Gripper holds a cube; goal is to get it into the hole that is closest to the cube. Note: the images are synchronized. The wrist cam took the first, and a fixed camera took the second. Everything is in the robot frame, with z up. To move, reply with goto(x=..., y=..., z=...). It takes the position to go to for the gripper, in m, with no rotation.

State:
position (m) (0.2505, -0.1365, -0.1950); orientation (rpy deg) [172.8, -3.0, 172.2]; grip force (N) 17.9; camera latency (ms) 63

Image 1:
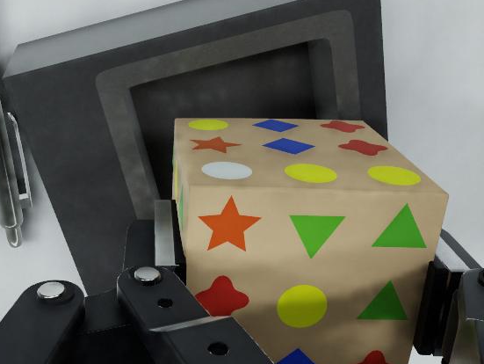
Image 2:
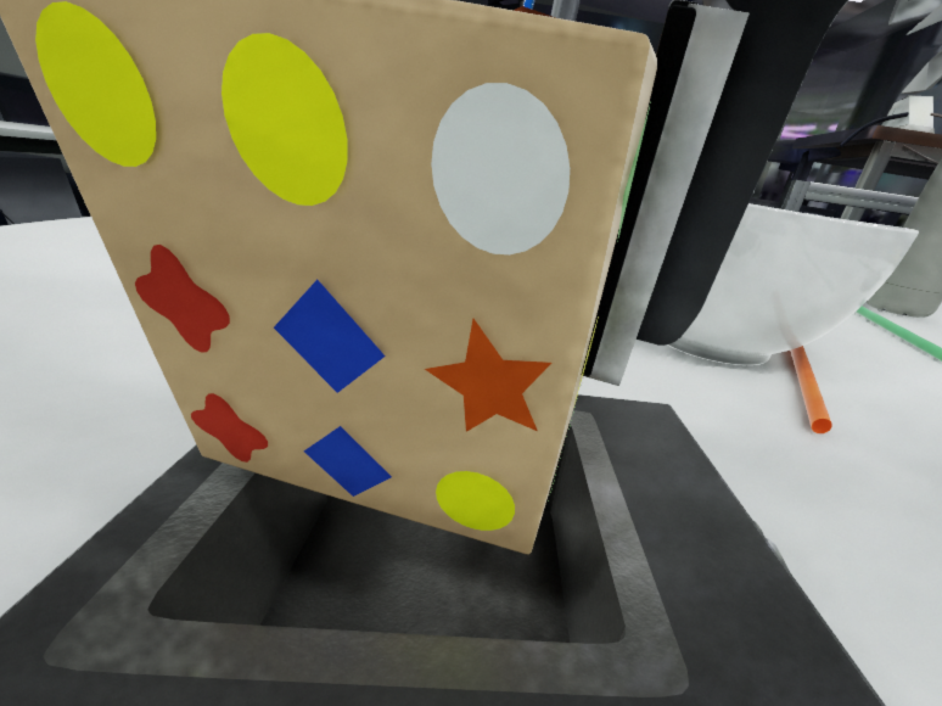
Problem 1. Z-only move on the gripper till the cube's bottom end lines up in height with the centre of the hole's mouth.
goto(x=0.2505, y=-0.1365, z=-0.2018)
